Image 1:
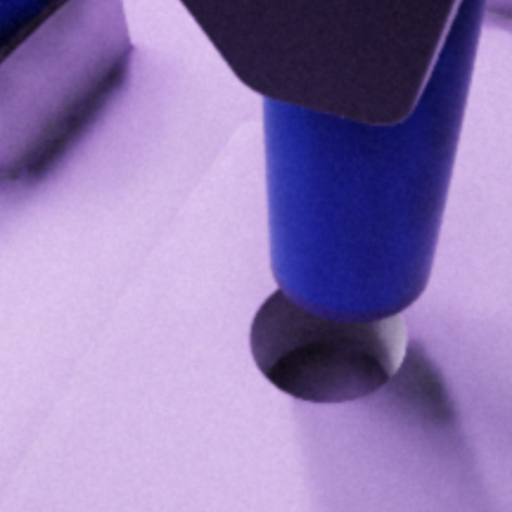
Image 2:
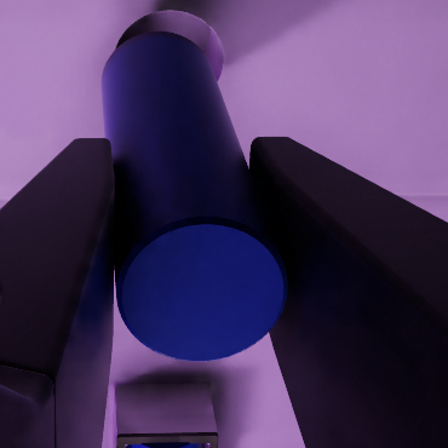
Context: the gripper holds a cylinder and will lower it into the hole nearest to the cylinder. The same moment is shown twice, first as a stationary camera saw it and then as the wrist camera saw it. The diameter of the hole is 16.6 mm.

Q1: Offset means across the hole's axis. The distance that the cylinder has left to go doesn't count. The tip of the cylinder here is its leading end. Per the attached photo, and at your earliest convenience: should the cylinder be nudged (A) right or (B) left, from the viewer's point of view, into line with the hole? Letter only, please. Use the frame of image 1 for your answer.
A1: B
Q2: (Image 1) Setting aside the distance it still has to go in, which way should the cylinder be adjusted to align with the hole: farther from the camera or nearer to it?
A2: Nearer
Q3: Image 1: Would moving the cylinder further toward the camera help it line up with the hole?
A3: Yes
